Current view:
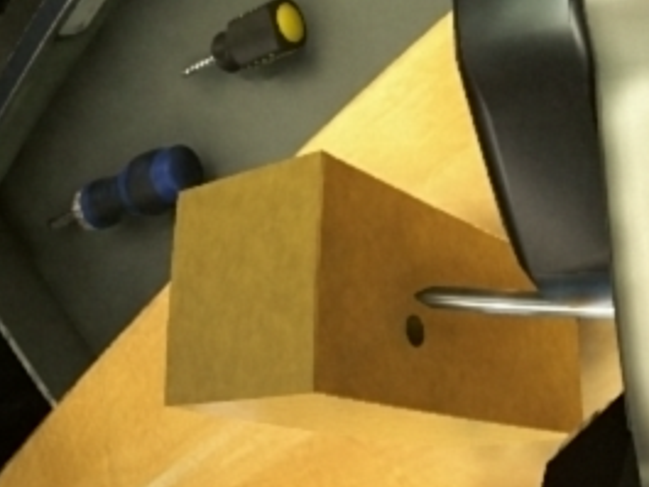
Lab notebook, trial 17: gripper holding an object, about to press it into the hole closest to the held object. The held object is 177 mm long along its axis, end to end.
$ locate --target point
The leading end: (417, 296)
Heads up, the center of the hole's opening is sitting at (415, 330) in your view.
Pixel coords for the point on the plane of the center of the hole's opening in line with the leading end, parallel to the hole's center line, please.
(411, 297)
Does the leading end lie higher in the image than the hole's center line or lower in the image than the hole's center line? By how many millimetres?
Higher, 7 mm
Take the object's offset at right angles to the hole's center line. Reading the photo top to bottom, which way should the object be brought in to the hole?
Toward the bottom
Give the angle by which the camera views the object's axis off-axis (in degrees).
48°
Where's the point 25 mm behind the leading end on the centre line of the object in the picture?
(515, 298)
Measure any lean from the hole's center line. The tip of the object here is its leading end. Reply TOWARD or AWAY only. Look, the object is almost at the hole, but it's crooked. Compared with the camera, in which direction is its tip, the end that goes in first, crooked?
AWAY
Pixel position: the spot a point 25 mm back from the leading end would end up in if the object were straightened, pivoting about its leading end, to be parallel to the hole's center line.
(521, 277)
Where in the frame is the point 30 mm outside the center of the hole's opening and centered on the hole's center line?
(541, 310)
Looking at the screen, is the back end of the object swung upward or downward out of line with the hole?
downward
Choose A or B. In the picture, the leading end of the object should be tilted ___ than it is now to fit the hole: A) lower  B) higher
A
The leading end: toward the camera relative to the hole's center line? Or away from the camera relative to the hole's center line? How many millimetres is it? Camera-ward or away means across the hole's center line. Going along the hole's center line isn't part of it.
Away, 1 mm
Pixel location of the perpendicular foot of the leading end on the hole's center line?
(421, 329)
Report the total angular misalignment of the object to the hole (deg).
11°
